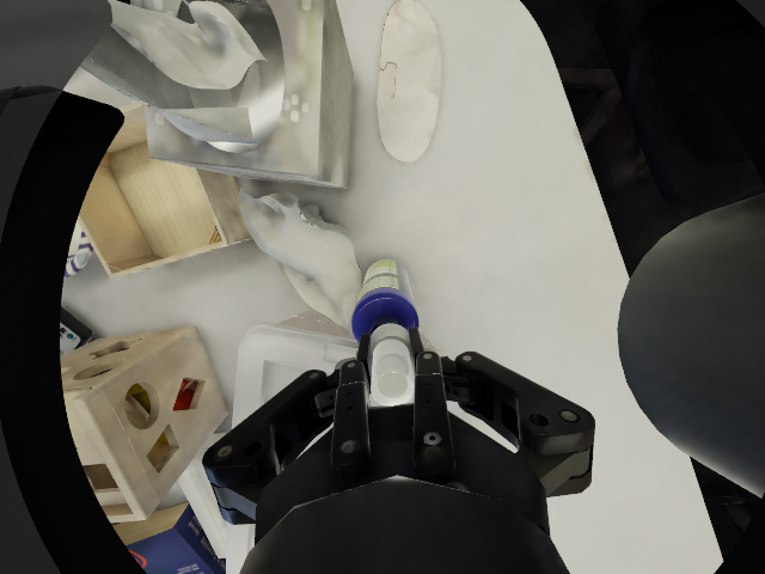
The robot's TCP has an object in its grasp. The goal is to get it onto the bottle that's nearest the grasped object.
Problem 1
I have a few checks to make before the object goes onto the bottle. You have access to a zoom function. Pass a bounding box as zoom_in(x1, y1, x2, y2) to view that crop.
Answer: zoom_in(320, 290, 440, 410)
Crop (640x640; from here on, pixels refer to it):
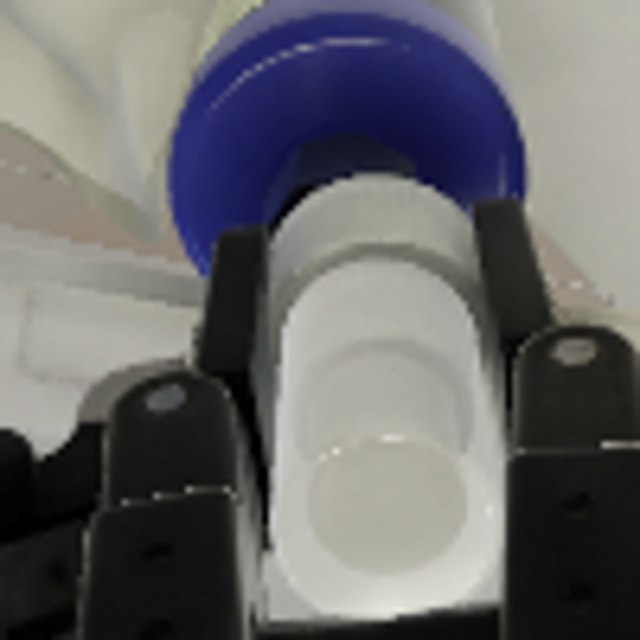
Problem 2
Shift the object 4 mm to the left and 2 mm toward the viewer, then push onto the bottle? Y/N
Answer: Yes. It's already straight, so go ahead.
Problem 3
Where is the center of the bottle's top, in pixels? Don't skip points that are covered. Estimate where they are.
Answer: (345, 253)
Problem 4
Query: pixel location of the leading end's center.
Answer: (375, 276)
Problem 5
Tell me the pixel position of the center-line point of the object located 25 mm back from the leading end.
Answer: (380, 384)
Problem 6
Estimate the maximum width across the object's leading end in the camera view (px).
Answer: 221
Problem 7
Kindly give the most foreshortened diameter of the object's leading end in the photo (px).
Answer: 199
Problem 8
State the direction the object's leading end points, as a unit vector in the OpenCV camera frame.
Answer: [0.01, -0.28, 0.96]
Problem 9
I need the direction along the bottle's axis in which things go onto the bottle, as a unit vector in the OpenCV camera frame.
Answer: [0.02, -0.28, 0.96]
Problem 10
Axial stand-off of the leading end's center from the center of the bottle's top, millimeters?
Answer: 3 mm
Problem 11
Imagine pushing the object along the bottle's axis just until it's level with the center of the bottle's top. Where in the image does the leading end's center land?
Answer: (375, 266)
